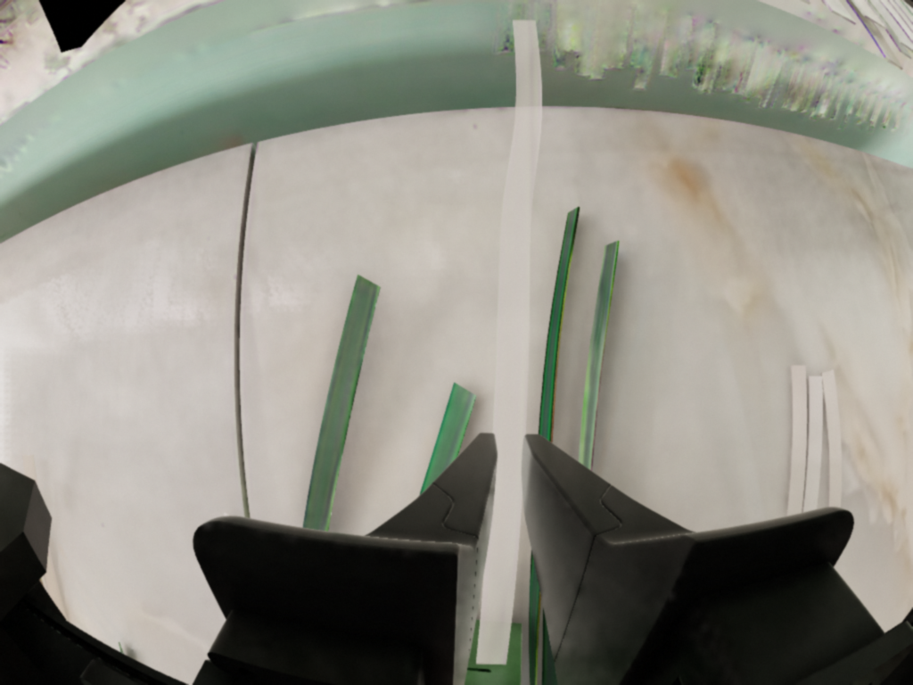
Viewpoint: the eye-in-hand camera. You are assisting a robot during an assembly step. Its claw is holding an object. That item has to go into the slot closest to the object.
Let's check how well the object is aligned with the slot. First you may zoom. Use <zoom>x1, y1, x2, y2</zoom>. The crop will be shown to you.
<zoom>430, 555, 560, 685</zoom>
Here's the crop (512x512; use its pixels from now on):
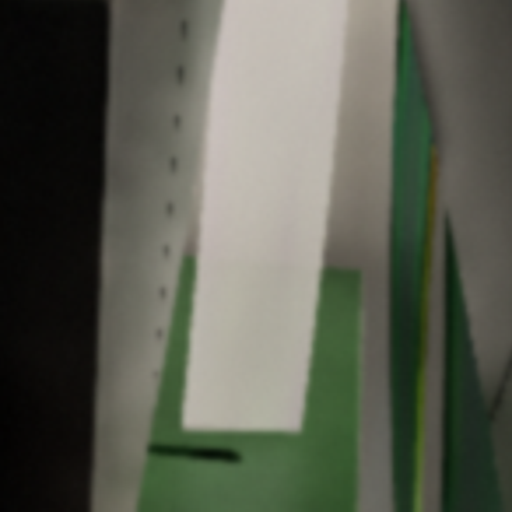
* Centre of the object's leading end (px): (240, 430)
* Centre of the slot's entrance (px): (172, 449)
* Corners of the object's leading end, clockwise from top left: (181, 424), (299, 429), (300, 434), (181, 429)
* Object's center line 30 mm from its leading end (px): (285, 96)
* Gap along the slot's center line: 1 mm
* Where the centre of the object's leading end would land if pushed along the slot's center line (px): (239, 438)
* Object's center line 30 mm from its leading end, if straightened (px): (279, 91)

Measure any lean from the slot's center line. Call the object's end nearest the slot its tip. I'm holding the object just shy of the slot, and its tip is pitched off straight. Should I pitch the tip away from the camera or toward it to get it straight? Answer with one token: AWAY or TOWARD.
TOWARD

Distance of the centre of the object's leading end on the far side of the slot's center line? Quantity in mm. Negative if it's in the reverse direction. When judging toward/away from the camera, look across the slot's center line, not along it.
2

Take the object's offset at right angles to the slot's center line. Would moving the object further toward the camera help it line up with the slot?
Yes
